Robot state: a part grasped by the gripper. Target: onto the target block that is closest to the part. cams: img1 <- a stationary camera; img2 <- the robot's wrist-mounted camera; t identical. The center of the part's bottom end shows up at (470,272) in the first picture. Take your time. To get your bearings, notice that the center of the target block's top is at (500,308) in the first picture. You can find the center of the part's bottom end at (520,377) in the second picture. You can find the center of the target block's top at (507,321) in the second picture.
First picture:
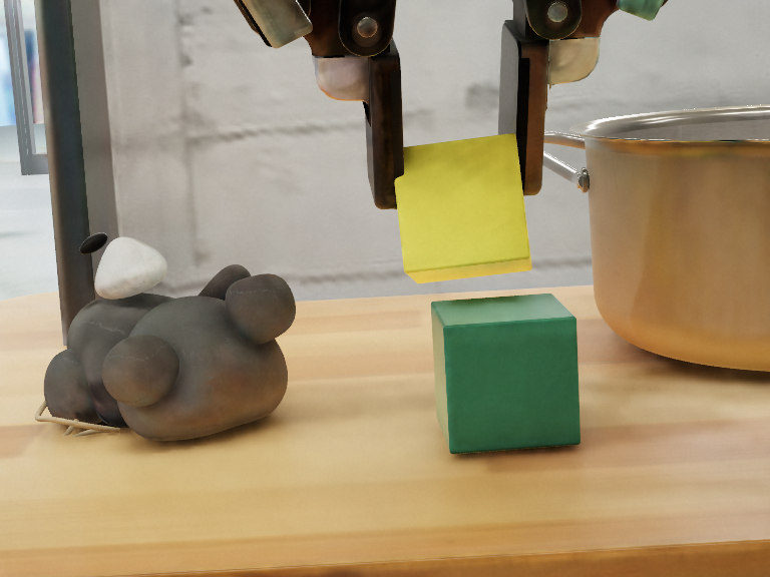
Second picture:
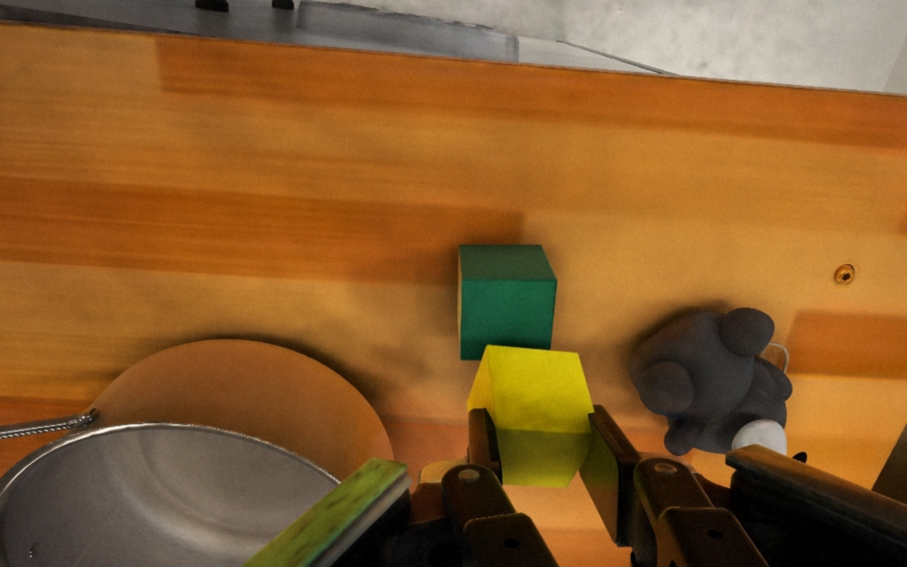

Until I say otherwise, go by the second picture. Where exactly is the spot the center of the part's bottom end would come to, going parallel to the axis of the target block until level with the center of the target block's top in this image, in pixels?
(518,367)

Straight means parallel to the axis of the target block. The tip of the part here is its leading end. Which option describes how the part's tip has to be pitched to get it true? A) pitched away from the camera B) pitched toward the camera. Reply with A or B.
A

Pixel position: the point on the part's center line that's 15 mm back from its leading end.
(527,417)

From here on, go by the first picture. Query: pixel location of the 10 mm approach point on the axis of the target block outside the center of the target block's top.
(498,265)

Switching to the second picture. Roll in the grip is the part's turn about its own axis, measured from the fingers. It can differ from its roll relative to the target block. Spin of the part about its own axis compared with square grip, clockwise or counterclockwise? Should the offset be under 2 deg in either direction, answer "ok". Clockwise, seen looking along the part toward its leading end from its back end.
clockwise

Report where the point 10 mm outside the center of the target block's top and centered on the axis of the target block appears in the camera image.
(511,338)

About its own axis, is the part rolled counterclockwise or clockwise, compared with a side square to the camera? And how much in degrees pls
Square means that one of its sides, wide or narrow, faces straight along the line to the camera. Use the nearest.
22 deg clockwise

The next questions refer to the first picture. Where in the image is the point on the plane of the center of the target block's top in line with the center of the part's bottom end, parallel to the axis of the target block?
(471,296)

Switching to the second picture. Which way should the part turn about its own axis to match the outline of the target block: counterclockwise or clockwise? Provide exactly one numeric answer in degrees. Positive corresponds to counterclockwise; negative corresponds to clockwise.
10

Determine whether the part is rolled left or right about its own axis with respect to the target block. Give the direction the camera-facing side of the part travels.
right

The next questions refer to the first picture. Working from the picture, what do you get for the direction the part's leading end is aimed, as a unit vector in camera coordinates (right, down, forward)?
[0.10, 0.99, -0.10]

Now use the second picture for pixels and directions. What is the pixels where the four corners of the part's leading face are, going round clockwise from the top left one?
(486,343), (578,351), (550,407), (466,401)

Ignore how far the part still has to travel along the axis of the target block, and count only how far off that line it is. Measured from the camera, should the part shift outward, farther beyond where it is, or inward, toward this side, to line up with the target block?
Inward

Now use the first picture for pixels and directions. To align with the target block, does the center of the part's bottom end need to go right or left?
right

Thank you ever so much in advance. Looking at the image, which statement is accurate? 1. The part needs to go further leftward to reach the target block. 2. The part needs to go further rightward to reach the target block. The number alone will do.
2

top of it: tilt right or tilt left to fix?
right

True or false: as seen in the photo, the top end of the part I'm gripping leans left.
True

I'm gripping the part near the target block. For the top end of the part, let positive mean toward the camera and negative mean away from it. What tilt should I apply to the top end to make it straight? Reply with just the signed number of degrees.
16
